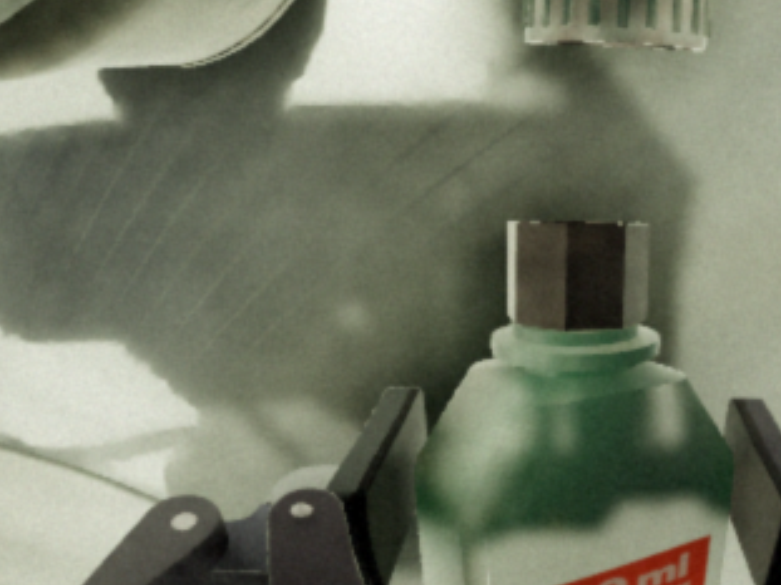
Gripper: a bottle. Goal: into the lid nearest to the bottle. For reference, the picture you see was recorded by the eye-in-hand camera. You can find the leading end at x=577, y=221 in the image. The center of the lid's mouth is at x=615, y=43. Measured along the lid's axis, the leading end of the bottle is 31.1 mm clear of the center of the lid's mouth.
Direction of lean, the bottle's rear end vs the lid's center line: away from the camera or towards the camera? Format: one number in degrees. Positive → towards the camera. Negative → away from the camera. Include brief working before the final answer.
Leading end at x=577, y=221
50 mm back along its center line: x=572, y=487
If it were straight, that would be at x=568, y=456
The difference has a component of 36.4 px towards the camera
At about 3.04 px/mm, that's 36.4 / 3.04 = 12.0 mm
Its rear end leans asin(12.0 / 50) = 14° that way, so its leading end points away from the camera
=> 14
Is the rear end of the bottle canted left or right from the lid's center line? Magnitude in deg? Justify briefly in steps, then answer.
Leading end at x=577, y=221
50 mm back along its center line: x=572, y=487
If it were straight, that would be at x=568, y=456
The difference has a component of 5.7 px right
At about 4.98 px/mm, that's 5.7 / 4.98 = 1.1 mm
Its rear end leans asin(1.1 / 50) = 1° that way, so its leading end points left
=> 1 degree right
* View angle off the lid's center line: 87 degrees
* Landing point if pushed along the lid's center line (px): x=585, y=41
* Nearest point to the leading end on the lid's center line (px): x=605, y=219
